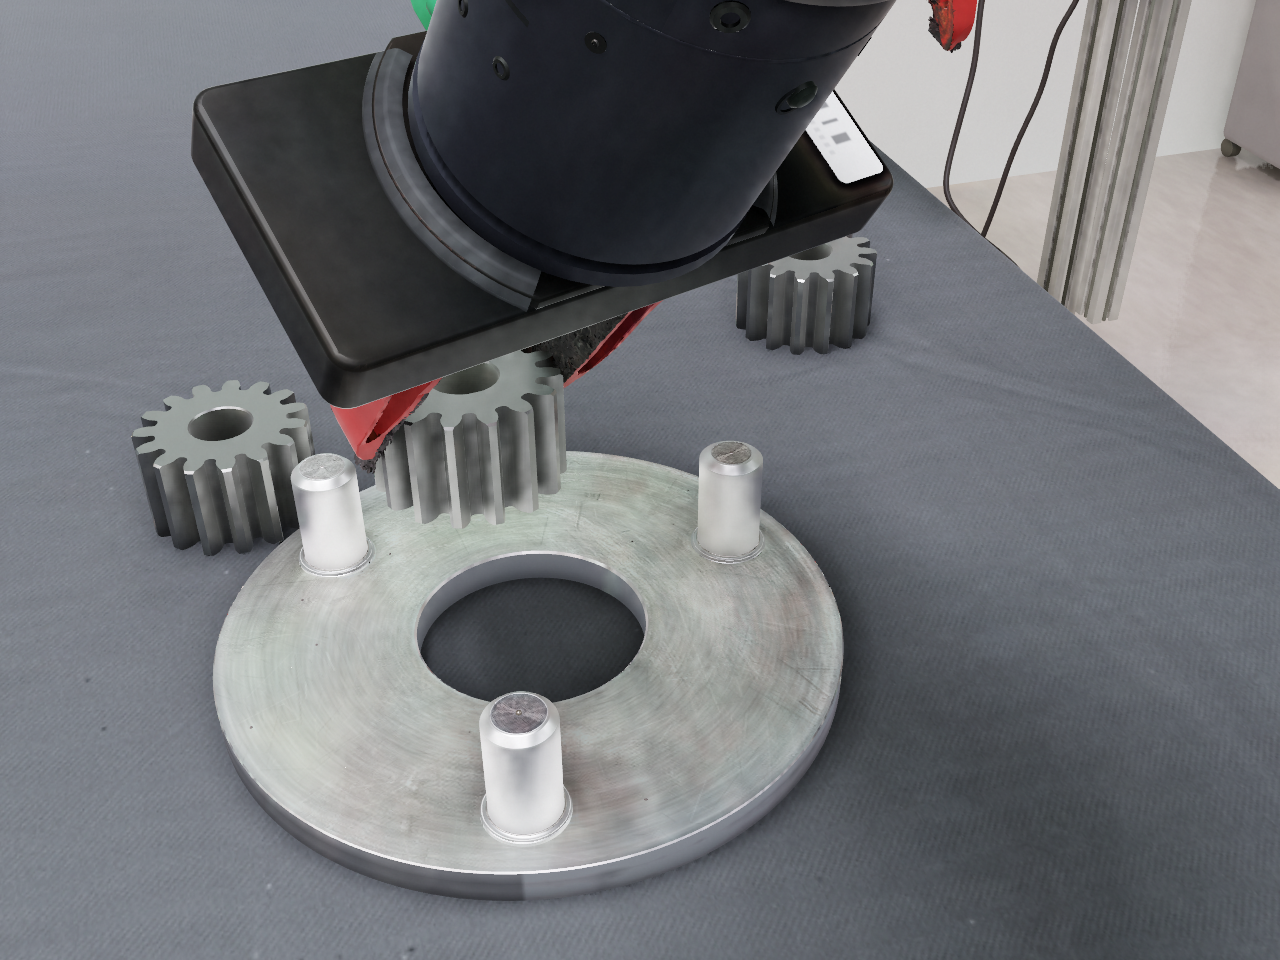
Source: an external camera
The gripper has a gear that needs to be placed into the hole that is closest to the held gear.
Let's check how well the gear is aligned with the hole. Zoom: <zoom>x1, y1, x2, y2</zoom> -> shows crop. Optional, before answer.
<zoom>240, 230, 780, 770</zoom>
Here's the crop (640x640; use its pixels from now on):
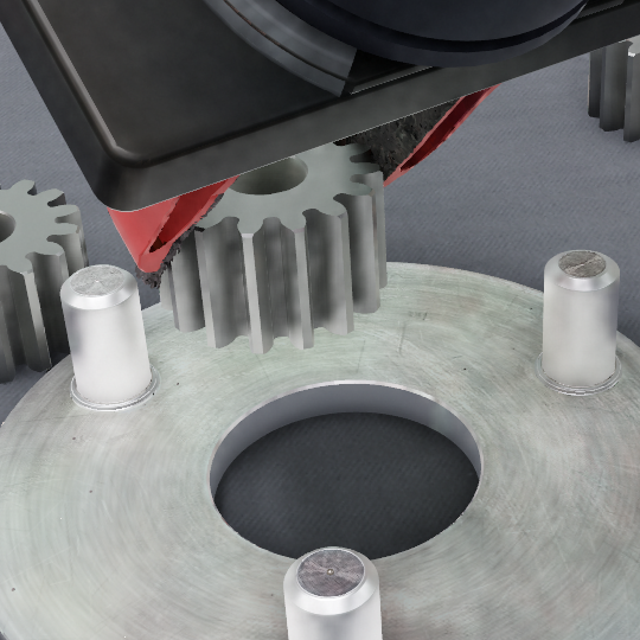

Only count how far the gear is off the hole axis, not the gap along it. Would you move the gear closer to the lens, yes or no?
Yes

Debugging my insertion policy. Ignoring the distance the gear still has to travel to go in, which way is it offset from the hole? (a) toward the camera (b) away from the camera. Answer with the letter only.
b

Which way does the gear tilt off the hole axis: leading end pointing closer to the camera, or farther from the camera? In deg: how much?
closer, 1°

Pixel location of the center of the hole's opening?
(345, 465)

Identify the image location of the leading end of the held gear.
(274, 288)

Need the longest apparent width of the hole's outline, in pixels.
269 px

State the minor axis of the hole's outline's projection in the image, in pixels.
178 px

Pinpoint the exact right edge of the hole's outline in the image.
(481, 452)

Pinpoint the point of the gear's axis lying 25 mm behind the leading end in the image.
(264, 173)

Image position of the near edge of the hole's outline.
(355, 560)

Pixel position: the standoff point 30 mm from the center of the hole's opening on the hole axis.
(337, 336)

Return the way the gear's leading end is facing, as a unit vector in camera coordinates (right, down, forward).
[0.00, 0.83, 0.56]

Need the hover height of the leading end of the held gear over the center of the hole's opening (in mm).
25.8 mm

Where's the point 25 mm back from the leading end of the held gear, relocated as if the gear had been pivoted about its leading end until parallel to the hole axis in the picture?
(264, 174)

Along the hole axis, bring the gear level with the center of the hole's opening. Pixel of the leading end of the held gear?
(284, 395)
